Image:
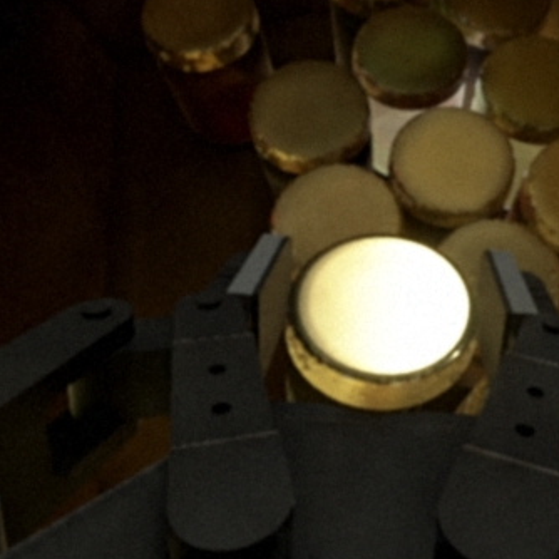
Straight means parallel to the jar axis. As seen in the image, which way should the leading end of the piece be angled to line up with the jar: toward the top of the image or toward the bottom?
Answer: top

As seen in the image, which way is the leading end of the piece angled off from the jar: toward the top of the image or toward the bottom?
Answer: bottom

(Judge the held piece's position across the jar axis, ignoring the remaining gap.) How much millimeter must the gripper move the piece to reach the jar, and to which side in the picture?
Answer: 9.6 mm to the left

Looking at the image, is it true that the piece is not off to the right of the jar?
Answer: No

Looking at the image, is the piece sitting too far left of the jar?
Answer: No

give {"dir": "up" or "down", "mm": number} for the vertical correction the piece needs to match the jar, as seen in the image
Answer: {"dir": "down", "mm": 3.0}

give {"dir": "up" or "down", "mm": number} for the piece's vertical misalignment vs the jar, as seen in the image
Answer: {"dir": "up", "mm": 3.0}
